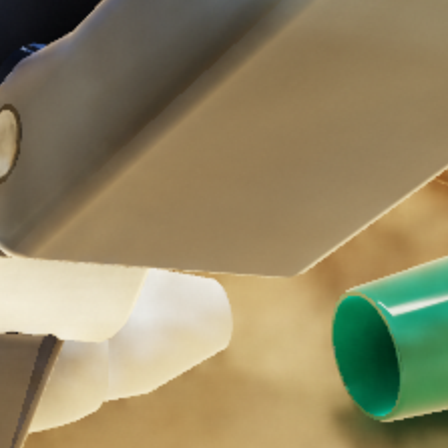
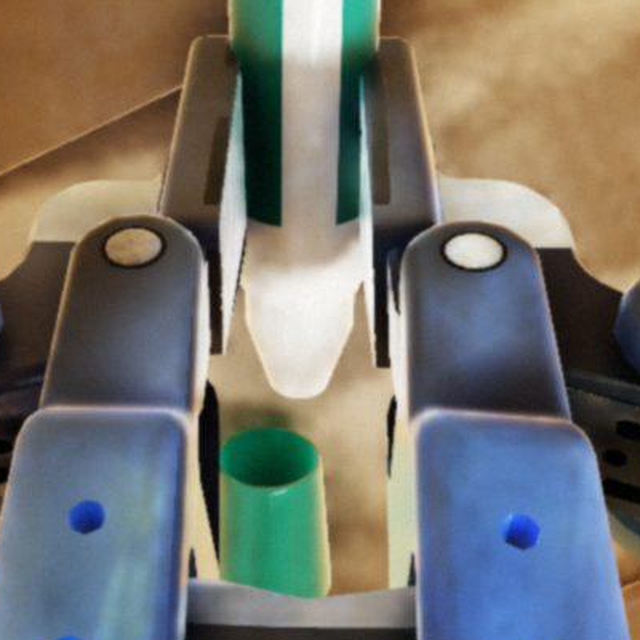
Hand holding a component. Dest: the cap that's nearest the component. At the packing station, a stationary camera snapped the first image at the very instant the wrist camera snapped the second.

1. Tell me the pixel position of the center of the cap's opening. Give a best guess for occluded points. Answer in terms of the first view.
[365, 355]
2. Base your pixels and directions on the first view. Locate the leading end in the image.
[215, 314]
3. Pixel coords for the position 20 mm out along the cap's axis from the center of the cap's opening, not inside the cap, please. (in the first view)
[214, 396]
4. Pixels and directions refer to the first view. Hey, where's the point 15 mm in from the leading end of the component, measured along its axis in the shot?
[92, 335]
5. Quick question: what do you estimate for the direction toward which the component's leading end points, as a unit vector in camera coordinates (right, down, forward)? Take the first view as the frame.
[0.88, -0.13, 0.46]
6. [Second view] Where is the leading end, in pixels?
[298, 380]
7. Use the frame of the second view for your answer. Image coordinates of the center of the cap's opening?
[267, 456]
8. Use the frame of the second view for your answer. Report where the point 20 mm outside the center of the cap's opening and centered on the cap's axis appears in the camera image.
[264, 340]
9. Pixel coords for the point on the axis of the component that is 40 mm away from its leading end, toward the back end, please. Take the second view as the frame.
[301, 111]
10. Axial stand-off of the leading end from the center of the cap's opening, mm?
18.1 mm
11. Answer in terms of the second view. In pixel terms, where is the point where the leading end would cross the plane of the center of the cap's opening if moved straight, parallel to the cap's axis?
[299, 489]
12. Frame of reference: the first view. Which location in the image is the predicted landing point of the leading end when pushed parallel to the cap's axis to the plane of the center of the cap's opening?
[352, 280]
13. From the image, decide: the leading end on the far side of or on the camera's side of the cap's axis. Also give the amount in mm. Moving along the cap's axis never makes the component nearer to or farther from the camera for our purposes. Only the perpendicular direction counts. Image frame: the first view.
Camera's side, 1.7 mm
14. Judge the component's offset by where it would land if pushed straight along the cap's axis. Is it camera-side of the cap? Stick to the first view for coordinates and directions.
Yes.
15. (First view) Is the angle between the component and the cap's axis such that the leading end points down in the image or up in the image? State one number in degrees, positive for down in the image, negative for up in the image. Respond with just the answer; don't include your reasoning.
4
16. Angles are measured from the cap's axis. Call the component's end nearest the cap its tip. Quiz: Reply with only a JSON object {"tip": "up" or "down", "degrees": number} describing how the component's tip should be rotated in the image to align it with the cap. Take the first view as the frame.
{"tip": "up", "degrees": 4}
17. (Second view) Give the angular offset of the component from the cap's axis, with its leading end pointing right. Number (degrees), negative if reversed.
-1
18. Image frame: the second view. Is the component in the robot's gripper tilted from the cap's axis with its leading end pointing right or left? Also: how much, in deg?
Left, 1°
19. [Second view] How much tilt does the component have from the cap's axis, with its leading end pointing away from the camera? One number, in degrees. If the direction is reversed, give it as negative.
4
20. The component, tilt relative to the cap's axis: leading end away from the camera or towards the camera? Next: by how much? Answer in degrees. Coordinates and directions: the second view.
Away, 4°
